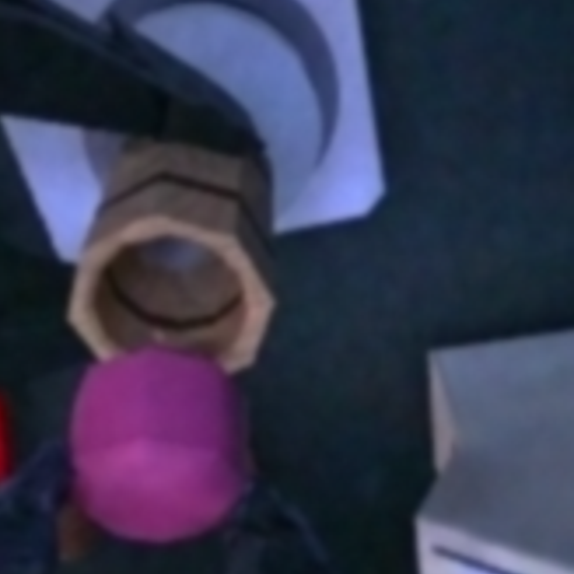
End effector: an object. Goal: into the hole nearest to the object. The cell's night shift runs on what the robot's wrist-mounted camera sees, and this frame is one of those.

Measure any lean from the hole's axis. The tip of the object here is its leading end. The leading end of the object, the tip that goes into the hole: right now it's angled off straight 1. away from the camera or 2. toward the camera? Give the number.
2

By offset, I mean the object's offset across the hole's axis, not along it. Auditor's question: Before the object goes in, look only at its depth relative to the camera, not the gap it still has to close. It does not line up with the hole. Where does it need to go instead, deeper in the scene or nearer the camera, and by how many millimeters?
Deeper in the scene, 9.8 mm

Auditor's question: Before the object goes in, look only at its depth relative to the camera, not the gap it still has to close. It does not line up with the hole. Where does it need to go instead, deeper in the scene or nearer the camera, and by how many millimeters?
Deeper in the scene, 9.8 mm

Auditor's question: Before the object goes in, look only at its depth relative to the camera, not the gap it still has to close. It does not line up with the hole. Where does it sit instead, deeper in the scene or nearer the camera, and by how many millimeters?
Nearer the camera, 9.8 mm

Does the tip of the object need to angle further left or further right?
Further right

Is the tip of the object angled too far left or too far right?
Too far left

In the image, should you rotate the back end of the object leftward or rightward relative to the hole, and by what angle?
Leftward, 5°
